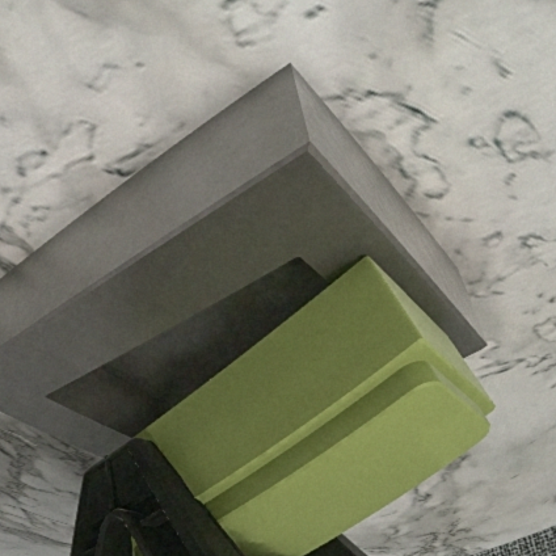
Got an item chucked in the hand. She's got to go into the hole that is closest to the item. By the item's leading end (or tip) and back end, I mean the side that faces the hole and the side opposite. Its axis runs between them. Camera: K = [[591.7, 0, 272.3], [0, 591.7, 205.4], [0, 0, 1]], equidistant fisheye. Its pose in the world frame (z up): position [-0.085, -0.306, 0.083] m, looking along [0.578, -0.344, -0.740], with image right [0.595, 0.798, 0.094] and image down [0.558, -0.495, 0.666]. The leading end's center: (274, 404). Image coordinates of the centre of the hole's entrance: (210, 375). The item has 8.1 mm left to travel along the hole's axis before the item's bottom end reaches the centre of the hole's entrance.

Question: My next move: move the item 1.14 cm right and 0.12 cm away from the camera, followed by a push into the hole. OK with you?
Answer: Not yet. That move goes the wrong way. Swing the item's back end 11 degrees left and 8 degrees away from the camera, pivoting on its leading end. Move the item 1.14 cm left and 0.12 cm away from the camera. Then slide it straight in.
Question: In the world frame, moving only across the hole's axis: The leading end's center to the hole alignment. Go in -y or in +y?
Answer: -y
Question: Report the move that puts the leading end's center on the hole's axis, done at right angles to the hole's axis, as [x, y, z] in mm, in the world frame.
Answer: [-6.0, -9.8, 0.0]
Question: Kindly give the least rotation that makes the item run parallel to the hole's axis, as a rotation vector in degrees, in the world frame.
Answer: [14, 0, 0]
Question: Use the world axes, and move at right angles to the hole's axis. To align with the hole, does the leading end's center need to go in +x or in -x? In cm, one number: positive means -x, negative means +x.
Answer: 0.60
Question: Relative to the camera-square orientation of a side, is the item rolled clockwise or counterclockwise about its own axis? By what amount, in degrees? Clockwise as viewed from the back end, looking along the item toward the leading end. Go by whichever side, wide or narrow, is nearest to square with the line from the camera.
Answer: 26 degrees counterclockwise
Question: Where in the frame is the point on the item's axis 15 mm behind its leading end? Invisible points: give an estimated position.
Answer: (299, 471)
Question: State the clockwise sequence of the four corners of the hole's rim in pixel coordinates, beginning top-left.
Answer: (43, 396), (298, 255), (396, 342), (155, 448)
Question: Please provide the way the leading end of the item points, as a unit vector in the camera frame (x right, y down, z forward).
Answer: [-0.28, -0.53, 0.80]
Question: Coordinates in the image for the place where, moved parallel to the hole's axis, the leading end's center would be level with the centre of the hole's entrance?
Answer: (270, 368)
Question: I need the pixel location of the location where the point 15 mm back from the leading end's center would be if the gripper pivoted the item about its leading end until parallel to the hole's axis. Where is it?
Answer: (282, 479)
